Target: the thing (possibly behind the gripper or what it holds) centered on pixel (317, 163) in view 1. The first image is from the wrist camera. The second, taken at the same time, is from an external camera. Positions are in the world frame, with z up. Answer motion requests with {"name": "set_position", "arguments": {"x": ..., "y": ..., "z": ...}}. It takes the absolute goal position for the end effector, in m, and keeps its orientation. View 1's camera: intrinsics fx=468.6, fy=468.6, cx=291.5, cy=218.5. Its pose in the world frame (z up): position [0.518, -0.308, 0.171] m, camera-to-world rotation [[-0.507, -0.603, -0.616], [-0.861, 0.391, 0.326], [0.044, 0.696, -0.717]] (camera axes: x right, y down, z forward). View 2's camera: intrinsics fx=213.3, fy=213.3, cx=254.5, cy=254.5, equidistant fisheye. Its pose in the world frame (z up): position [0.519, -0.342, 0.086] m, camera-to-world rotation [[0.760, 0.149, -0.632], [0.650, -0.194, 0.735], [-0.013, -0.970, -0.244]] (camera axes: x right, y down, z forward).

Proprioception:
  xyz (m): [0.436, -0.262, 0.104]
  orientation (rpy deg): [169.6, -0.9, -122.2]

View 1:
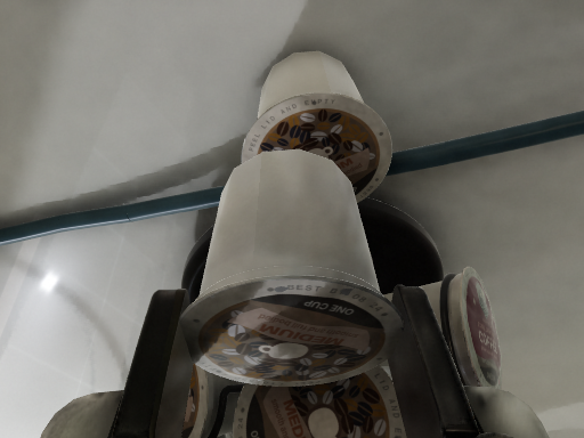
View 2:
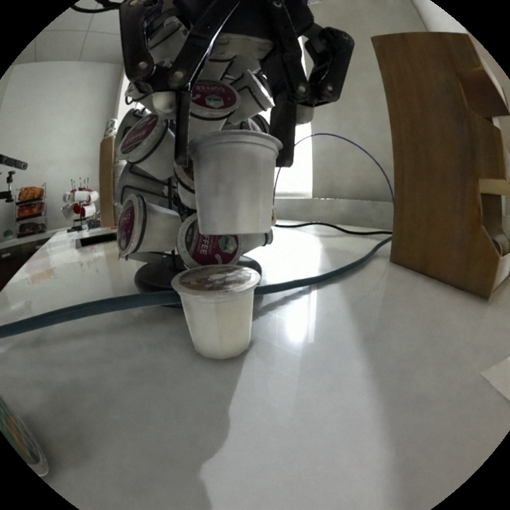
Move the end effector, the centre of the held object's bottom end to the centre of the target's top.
{"name": "set_position", "arguments": {"x": 0.425, "y": -0.268, "z": 0.080}}

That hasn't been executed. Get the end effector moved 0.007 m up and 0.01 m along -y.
{"name": "set_position", "arguments": {"x": 0.436, "y": -0.272, "z": 0.111}}

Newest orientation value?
[169.6, -0.9, -122.2]
